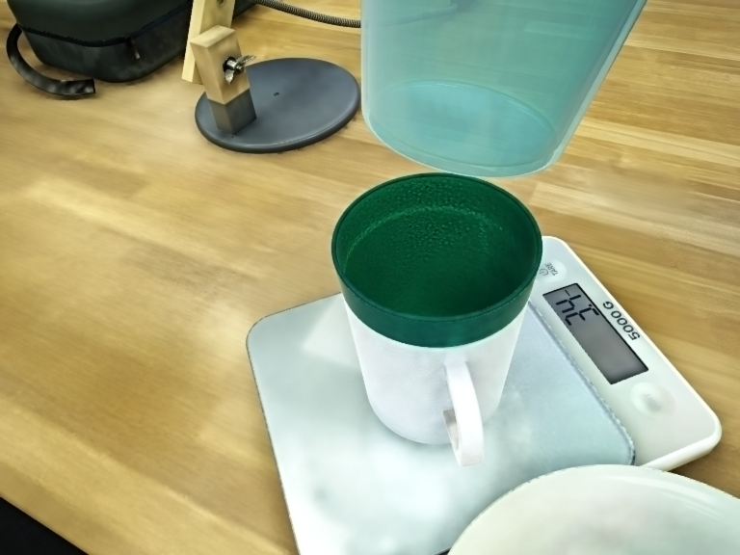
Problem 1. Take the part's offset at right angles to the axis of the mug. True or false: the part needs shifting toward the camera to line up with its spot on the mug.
False

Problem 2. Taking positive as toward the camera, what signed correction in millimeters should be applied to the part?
-10.1 mm

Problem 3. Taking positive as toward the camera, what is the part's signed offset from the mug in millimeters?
+10.1 mm

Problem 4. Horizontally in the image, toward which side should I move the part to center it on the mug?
The left.

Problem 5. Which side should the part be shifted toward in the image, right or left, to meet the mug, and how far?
Left, 7.2 mm

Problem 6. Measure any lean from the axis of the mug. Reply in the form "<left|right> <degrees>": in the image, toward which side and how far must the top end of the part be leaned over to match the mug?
left 10.5

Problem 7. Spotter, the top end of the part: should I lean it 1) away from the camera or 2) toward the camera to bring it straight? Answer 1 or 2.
2
